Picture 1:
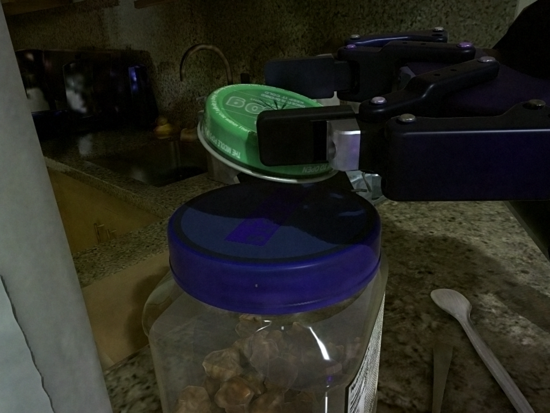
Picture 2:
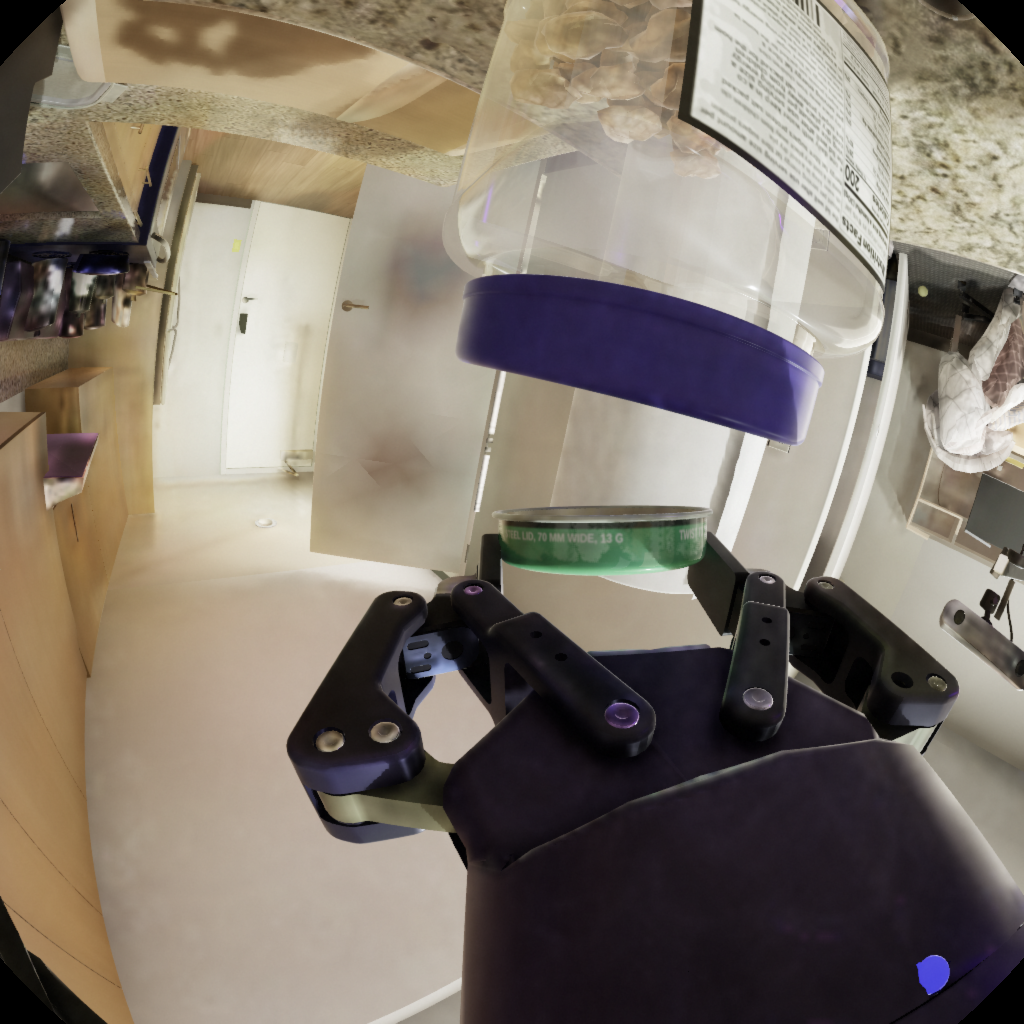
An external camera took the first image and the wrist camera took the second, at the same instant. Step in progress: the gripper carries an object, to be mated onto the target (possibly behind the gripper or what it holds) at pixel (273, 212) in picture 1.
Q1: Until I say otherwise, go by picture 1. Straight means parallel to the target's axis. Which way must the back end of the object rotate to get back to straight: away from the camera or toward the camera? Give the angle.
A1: Away from the camera, 13°
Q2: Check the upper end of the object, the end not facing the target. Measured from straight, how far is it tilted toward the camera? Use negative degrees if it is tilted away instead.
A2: 13°
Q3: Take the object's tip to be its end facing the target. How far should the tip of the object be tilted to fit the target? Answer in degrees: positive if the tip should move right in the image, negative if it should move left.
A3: +15°
